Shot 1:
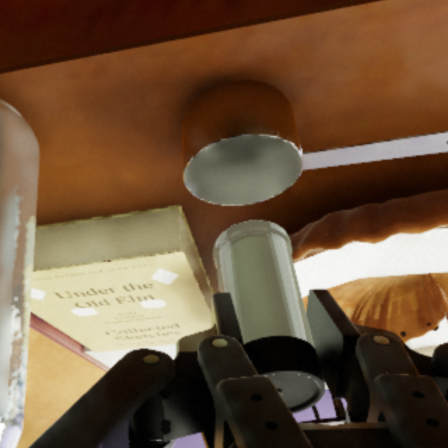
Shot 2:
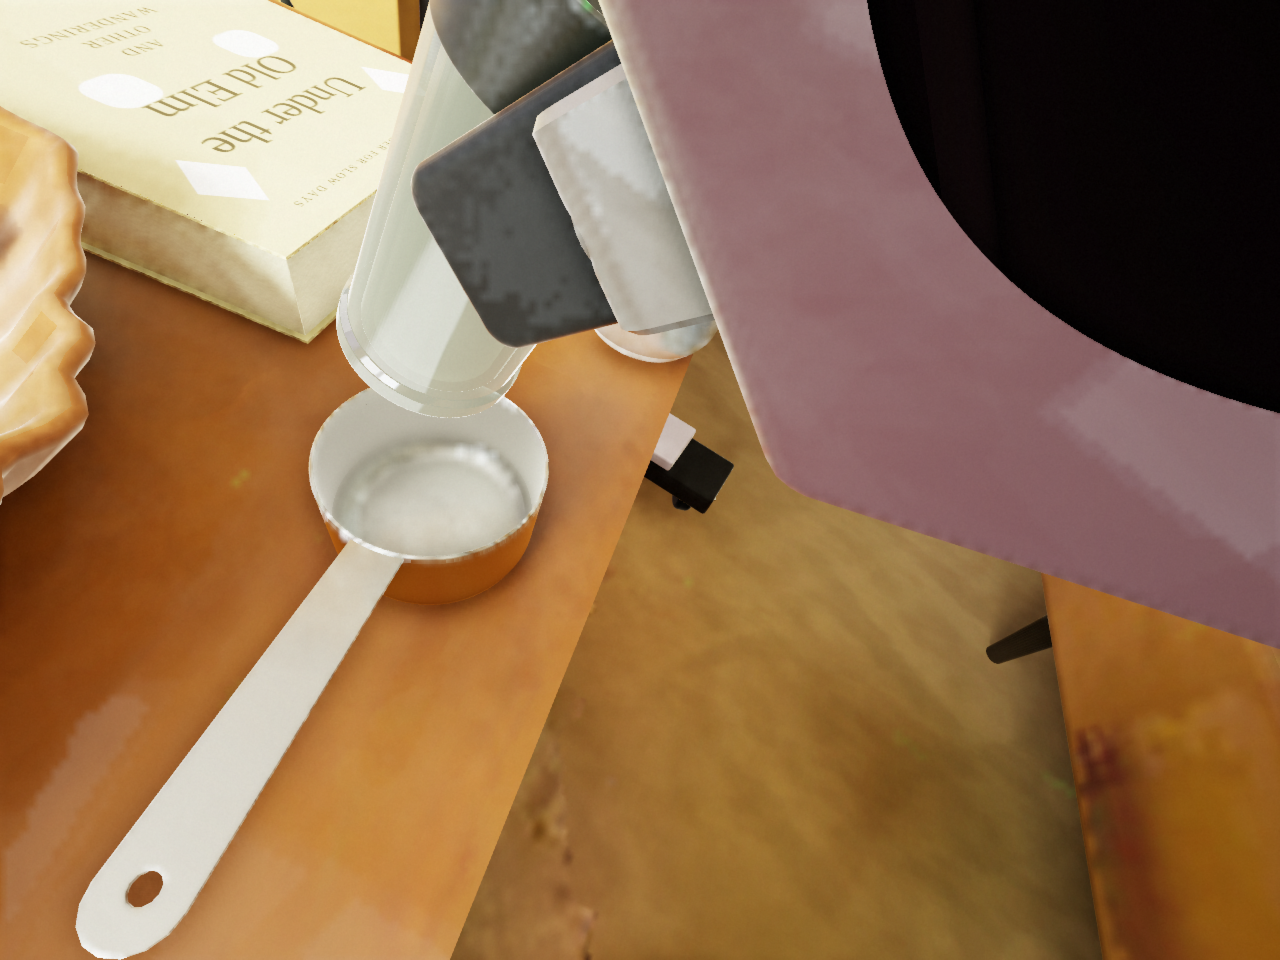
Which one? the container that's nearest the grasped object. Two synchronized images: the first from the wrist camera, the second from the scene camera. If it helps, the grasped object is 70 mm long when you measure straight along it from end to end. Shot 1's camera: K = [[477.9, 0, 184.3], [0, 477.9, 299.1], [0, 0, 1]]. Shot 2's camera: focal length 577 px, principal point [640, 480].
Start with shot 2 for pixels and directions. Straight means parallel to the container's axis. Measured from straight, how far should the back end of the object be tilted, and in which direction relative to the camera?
12.3°, away from the camera
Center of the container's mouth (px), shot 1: [242, 174]
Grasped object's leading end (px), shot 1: [251, 249]
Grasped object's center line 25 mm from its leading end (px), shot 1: [259, 293]
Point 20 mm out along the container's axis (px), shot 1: [247, 212]
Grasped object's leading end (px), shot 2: [432, 340]
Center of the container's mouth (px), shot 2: [436, 458]
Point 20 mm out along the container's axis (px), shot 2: [434, 403]
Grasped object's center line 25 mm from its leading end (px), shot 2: [477, 254]
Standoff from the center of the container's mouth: 38.0 mm
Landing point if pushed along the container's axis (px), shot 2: [435, 457]
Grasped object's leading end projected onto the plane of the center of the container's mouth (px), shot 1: [242, 174]
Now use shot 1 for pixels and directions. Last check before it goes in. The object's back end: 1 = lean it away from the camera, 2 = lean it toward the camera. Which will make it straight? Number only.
1
